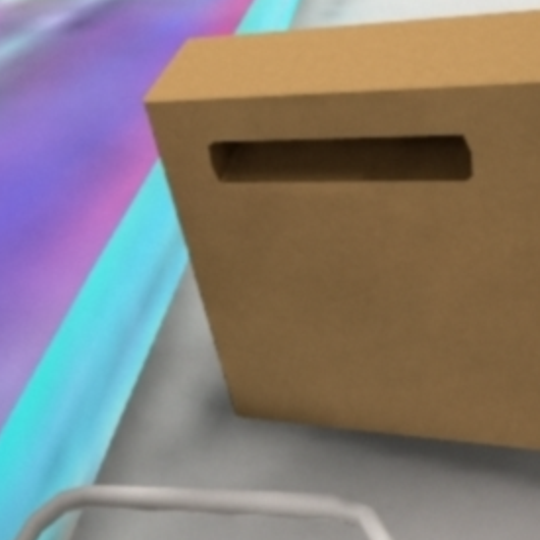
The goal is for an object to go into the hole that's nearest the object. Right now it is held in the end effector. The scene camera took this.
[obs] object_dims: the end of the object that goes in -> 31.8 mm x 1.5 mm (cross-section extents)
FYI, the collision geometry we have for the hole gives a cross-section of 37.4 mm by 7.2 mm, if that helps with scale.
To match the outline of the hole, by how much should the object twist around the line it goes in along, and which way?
Clockwise, 9°.
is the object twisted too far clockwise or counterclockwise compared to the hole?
counterclockwise
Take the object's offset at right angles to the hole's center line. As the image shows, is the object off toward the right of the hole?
No
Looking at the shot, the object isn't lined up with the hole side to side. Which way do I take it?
Right
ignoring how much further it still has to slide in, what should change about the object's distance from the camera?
make it farther
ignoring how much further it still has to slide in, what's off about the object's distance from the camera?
it's too close
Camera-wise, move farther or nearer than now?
Farther
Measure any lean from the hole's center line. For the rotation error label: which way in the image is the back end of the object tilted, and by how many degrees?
Left, 2°
